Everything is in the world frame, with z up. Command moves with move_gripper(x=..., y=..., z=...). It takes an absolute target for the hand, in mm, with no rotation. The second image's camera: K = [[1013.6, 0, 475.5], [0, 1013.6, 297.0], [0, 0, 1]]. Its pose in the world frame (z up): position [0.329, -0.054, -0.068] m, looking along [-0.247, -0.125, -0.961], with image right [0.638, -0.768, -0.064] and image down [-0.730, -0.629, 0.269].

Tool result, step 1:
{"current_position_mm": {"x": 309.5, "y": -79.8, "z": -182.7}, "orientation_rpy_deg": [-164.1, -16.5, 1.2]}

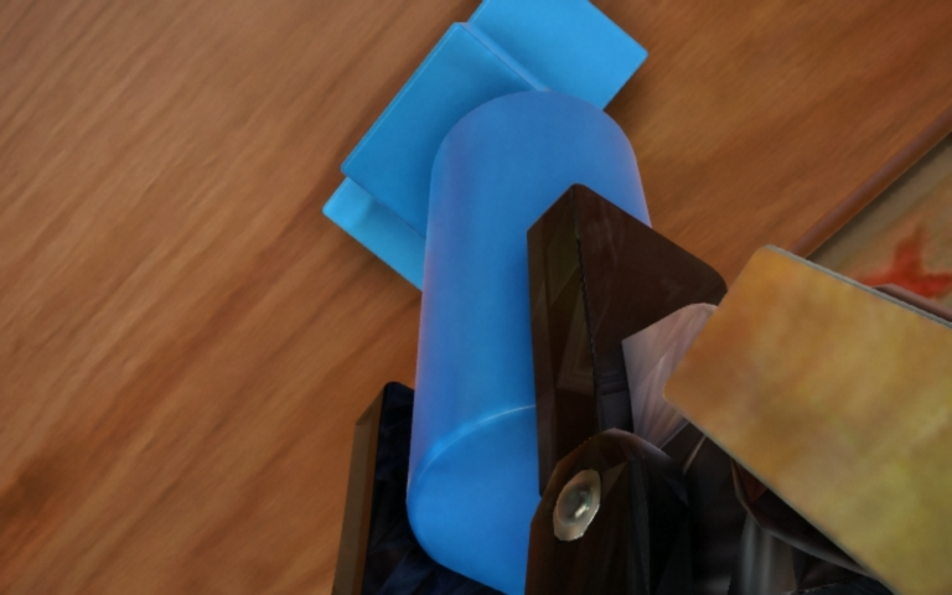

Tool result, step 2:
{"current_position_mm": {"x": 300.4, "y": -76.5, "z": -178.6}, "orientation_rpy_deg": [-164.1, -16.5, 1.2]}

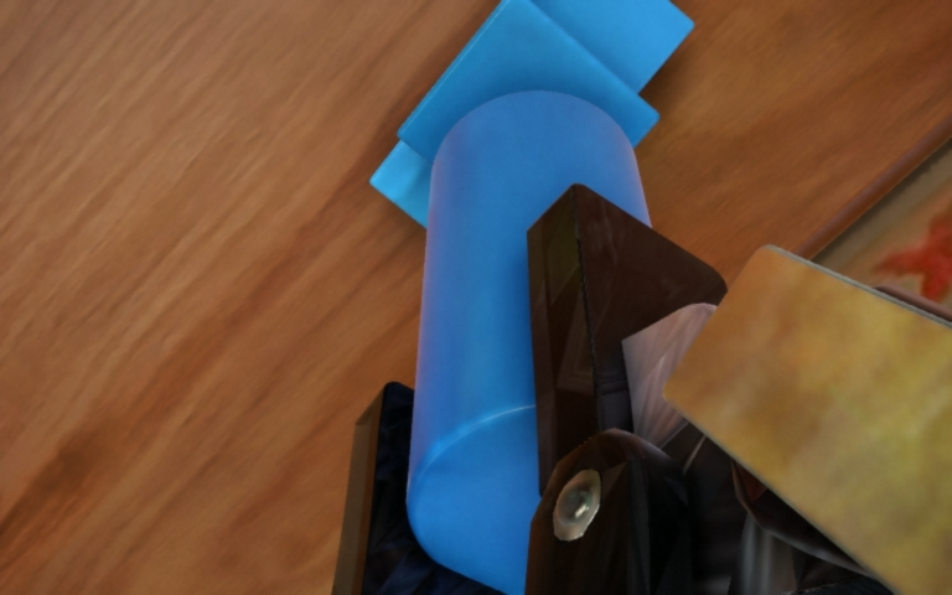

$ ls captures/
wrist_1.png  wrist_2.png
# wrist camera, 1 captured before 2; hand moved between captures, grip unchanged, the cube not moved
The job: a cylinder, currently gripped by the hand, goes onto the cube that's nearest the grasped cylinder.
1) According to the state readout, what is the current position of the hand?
{"x": 300.4, "y": -76.5, "z": -178.6}

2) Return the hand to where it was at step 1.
move_gripper(x=309.5, y=-79.8, z=-182.7)
